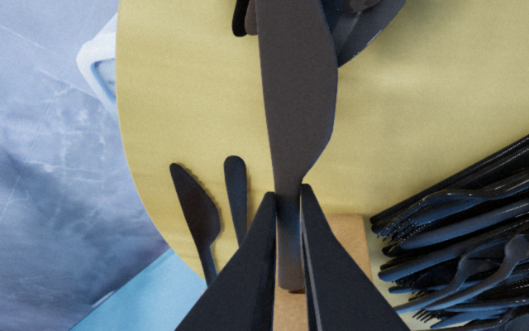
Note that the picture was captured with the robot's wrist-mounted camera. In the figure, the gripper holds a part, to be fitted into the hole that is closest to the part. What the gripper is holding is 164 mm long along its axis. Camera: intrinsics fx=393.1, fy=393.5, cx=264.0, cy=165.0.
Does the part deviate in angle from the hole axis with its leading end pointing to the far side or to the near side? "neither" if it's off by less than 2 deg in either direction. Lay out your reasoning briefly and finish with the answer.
Leading end at x=291, y=286
50 mm back along its center line: x=289, y=228
If it were straight, that would be at x=289, y=235
The difference has a component of 7.4 px to the far side
At about 2.18 px/mm, that's 7.4 / 2.18 = 3.4 mm
Its rear end leans asin(3.4 / 50) = 4° that way, so its leading end points to the near side
So: near side

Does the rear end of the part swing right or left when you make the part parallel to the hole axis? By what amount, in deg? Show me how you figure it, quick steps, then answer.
Leading end at x=291, y=286
50 mm back along its center line: x=289, y=228
If it were straight, that would be at x=289, y=235
The difference has a component of 0.3 px left
At about 2.49 px/mm, that's 0.3 / 2.49 = 0.1 mm
Its rear end leans asin(0.1 / 50) = 0° that way
So: 0 deg

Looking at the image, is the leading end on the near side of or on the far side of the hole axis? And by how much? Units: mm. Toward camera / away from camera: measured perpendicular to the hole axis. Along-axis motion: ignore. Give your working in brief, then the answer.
Leading end at x=291, y=286, hole at x=301, y=289
Gap along the axis ≈ 8.6 mm
Pushed straight in, it lands at x=291, y=293
Its miss has a component of 3.8 px to the near side
Scale that way ≈ 1.89 px/mm
Offset = 3.8 / 1.89 = 2.0 mm
So: near side, 2.0 mm
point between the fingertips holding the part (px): x=287, y=198
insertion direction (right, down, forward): [0.07, 0.64, 0.76]
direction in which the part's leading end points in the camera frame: [0.07, 0.69, 0.72]
